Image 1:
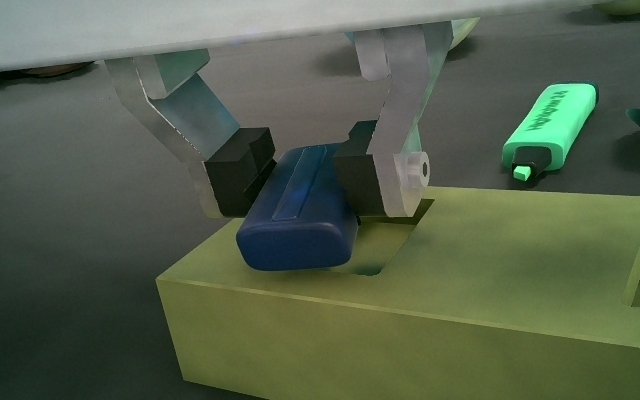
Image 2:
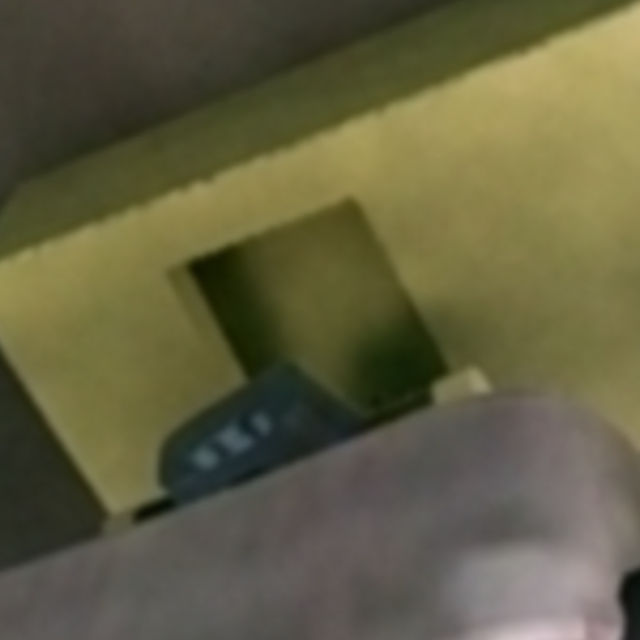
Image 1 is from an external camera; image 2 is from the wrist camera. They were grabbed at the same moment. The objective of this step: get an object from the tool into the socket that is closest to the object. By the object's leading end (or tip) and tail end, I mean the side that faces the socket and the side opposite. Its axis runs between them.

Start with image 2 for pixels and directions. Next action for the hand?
Tilt the object's tail end 4° to the left and 8° nearer to the camera, pivoting on its leading end. Turn it 15° clockwise, as seen from its tail end. Move the object 12.3 mm nearer to the camera. Then slide it straight in.
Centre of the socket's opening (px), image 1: (359, 230)
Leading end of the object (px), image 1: (317, 224)
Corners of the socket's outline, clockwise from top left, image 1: (268, 264), (345, 194), (441, 199), (376, 276)
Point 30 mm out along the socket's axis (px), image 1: (341, 118)
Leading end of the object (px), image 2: (325, 467)
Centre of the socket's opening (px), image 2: (327, 363)
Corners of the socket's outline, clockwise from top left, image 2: (157, 271), (366, 190), (484, 443), (293, 505)
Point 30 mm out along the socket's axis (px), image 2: (319, 512)
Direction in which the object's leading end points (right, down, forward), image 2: [0.01, -0.46, 0.89]
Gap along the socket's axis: 6.7 mm
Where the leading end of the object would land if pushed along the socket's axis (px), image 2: (326, 436)
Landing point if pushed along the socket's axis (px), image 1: (321, 248)

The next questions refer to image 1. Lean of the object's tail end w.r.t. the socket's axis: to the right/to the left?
Left

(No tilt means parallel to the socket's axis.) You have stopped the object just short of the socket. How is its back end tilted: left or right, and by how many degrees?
Left, 5°
